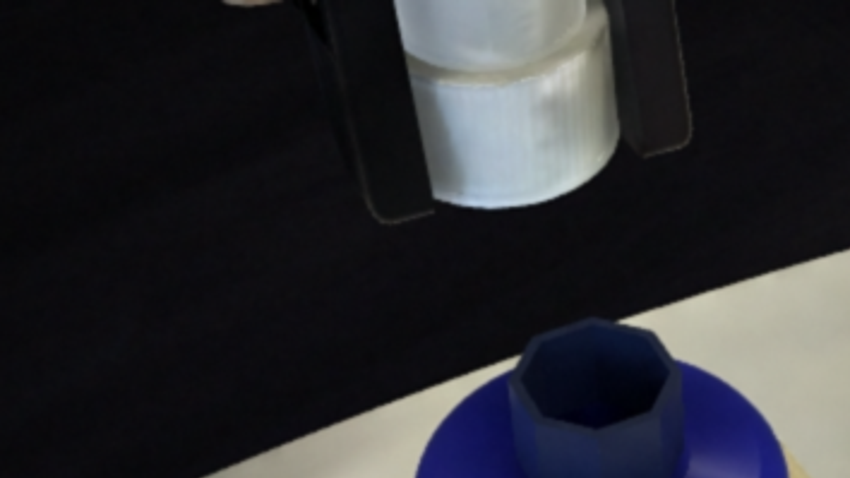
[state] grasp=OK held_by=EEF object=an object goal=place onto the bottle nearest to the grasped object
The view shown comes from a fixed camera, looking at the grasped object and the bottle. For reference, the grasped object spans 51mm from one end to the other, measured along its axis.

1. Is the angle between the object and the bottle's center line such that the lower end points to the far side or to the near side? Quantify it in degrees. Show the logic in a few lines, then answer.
Lower end at (502, 133)
10 mm back along its center line: (494, 64)
If it were straight, that would be at (496, 64)
The difference has a component of 0.3 px to the far side
At about 5.22 px/mm, that's 0.3 / 5.22 = 0.1 mm
Its back end leans asin(0.1 / 10) = 1° that way, so its lower end points to the near side
So: 1° to the near side
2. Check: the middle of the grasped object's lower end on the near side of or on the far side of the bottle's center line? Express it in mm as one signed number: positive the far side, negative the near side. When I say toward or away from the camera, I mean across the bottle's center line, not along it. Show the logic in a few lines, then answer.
Lower end at (502, 133), bottle at (595, 375)
Gap along the axis ≈ 33.4 mm
Pushed straight on, it lands at (523, 338)
Its miss has a component of 42.1 px to the far side
Scale that way ≈ 5.35 px/mm
Offset = 42.1 / 5.35 = 7.9 mm
So: 7.9
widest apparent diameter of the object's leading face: 235 px
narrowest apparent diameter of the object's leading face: 144 px
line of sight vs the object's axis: 52°
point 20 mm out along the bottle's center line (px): (587, 257)
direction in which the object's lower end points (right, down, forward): [-0.02, 0.67, 0.74]
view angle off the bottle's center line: 46°
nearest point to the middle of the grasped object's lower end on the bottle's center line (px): (582, 171)
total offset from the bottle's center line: 11.9 mm
